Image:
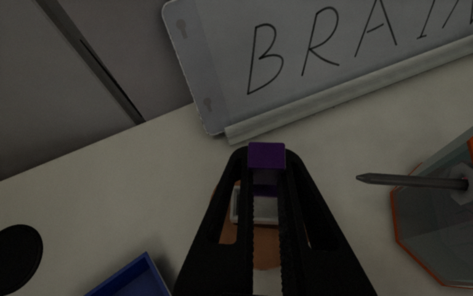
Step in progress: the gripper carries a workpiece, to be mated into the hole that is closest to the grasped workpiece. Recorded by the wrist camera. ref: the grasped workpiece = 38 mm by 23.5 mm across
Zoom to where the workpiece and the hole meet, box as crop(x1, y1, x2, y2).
crop(200, 110, 350, 260)
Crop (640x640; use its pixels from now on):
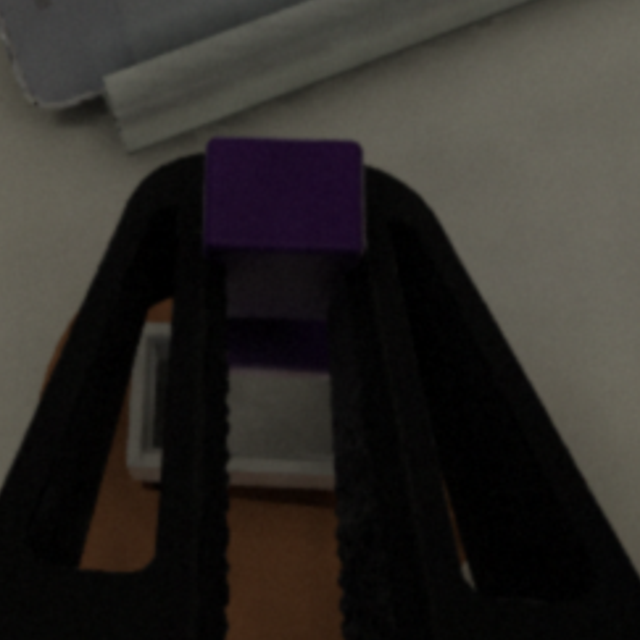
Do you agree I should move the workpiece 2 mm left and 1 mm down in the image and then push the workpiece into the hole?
Not yet. That move goes the wrong way. Tilt the workpiece's top 2° left and 3° up in the image, pivoting on its bottom. Twist it 4° clockwise, as seen from its top. Shift the workpiece 2 mm right and 1 mm down in the image. Then slide it straight in.
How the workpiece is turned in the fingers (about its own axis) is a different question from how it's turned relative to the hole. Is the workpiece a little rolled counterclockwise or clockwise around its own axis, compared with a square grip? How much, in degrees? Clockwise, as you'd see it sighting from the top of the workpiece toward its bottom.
Counterclockwise, 1°
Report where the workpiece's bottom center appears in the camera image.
[248, 416]
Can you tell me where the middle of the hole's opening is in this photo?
[260, 429]
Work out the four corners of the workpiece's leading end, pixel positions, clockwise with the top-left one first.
[140, 344], [361, 353], [363, 491], [132, 480]
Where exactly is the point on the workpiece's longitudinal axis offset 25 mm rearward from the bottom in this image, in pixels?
[253, 385]
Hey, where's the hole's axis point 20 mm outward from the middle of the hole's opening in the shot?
[260, 401]
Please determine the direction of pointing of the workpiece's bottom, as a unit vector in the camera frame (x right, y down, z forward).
[0.04, 0.38, 0.92]
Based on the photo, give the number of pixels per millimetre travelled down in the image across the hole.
5.7
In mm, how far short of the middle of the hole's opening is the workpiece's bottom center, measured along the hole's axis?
Hard to tell from nearly end-on: about 0 to 11 mm. A look from the side would settle it.
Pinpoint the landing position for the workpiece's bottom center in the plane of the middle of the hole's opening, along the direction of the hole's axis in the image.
[249, 425]
